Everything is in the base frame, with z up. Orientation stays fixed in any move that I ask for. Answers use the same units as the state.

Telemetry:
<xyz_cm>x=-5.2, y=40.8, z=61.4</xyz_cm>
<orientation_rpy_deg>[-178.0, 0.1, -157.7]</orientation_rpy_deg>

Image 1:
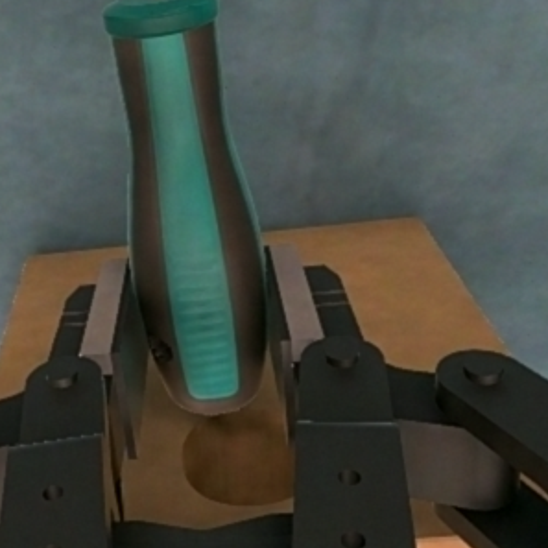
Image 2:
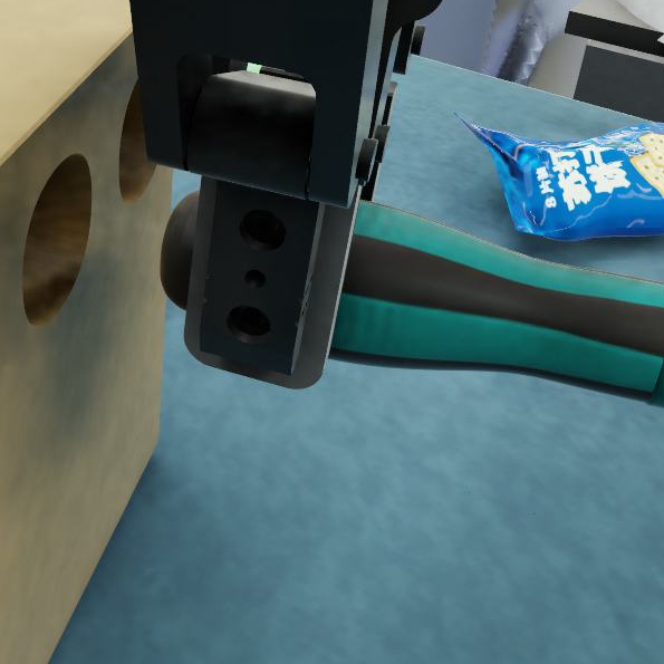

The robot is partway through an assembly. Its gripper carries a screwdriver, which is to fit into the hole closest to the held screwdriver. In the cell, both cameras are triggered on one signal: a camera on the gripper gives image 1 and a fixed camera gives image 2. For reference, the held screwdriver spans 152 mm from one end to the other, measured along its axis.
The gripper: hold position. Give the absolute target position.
x=-5.2, y=40.8, z=61.4
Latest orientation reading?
[-178.0, 0.1, -157.7]
